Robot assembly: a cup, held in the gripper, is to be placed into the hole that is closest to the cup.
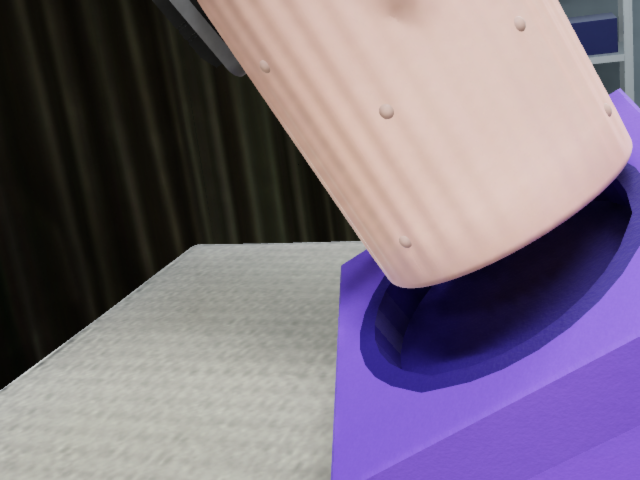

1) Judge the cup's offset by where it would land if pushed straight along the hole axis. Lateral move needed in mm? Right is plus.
-11.3 mm
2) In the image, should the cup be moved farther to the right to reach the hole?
No
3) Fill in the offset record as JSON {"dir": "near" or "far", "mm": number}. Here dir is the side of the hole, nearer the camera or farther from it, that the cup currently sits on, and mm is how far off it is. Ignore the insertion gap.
{"dir": "far", "mm": 3.6}
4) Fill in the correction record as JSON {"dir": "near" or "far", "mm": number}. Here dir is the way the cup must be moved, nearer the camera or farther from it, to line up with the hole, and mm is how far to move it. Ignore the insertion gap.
{"dir": "near", "mm": 3.6}
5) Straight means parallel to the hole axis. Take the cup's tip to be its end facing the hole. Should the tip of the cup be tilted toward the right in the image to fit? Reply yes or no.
yes
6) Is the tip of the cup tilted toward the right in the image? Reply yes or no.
no
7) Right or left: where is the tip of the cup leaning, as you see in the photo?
left
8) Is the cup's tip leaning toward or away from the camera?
It's leaning toward the camera.
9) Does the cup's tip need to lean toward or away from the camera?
It needs to lean away from the camera.
